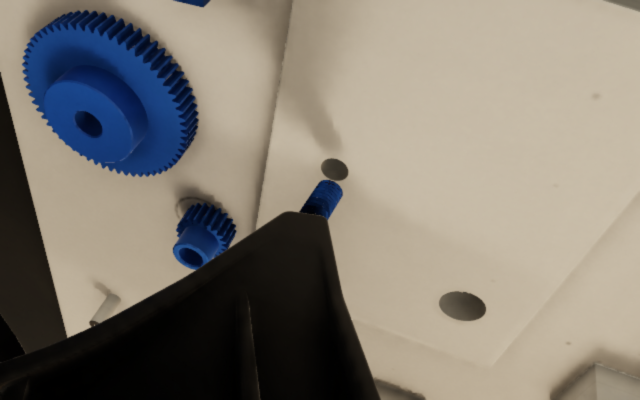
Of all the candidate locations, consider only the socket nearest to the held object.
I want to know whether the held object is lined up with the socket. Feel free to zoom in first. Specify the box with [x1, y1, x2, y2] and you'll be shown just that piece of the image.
[280, 130, 400, 250]
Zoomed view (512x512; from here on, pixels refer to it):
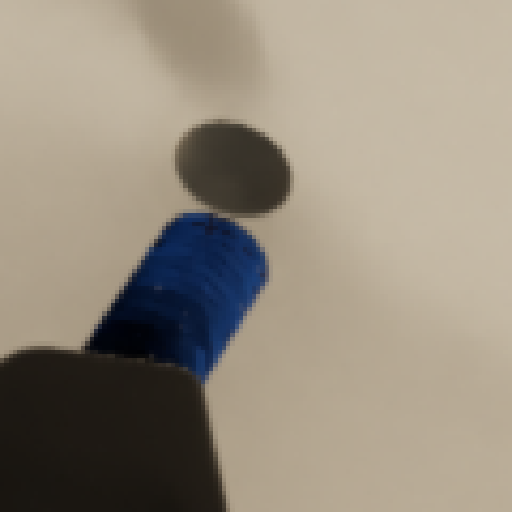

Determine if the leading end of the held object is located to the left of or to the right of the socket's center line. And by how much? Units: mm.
1 mm right

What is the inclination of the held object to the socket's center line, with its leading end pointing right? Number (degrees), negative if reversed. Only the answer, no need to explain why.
+7

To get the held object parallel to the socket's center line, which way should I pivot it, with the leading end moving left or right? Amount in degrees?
7° left

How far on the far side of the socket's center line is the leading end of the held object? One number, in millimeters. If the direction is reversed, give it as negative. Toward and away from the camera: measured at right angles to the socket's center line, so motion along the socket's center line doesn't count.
-2

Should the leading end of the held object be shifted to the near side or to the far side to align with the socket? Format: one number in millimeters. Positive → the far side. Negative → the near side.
+2

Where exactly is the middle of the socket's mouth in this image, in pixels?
(232, 170)

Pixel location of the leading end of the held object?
(213, 256)

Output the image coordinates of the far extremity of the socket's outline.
(215, 210)

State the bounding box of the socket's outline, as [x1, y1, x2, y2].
[176, 123, 290, 216]

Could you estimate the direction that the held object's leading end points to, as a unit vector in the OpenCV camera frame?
[0.39, -0.60, 0.70]

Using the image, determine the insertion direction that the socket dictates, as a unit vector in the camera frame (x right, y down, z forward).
[0.28, -0.66, 0.70]

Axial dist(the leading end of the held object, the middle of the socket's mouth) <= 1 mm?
No

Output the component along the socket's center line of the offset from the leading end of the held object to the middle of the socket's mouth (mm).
12

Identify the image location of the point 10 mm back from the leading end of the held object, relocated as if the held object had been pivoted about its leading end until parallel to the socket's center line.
(174, 351)

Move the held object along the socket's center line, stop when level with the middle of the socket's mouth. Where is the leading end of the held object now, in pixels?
(257, 154)
